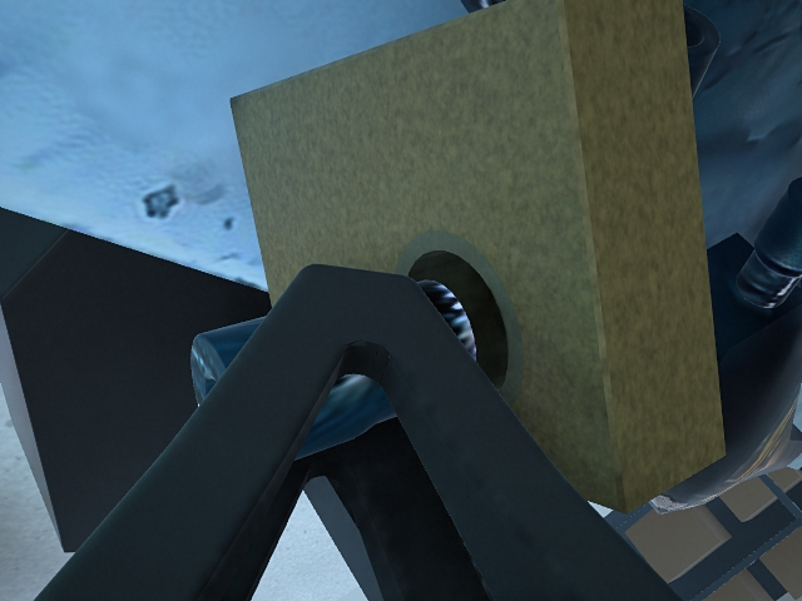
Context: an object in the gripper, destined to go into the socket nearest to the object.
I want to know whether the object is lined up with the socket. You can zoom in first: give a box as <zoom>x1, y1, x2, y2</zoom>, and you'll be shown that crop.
<zoom>330, 200, 610, 480</zoom>
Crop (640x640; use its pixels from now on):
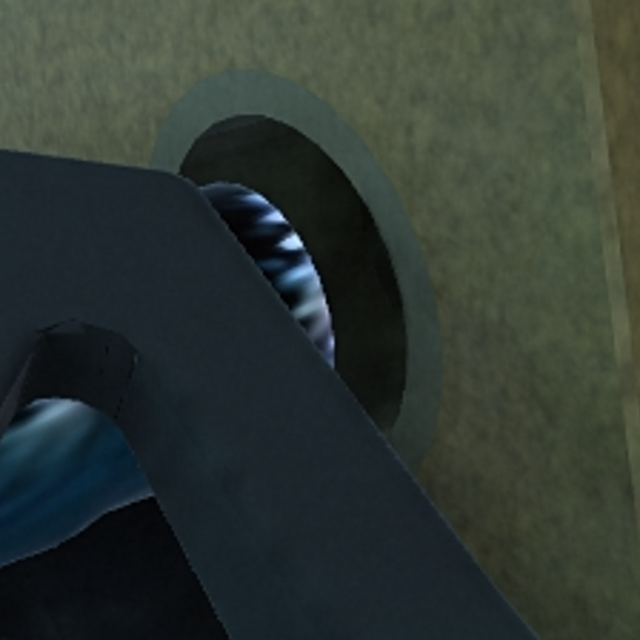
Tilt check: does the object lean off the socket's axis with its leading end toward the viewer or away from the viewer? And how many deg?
3 degrees toward
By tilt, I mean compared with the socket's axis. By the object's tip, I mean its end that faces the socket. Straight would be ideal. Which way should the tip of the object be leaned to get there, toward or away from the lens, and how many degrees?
Away from the lens, 3°
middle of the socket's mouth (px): (278, 296)
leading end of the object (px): (254, 312)
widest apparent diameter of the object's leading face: 270 px
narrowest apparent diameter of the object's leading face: 141 px
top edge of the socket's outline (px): (217, 120)
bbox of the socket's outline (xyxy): [168, 115, 407, 474]
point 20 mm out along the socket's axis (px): (0, 393)
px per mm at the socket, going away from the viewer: 9.5
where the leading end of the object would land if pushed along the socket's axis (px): (279, 303)
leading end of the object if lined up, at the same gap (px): (254, 304)
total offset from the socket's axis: 0.5 mm
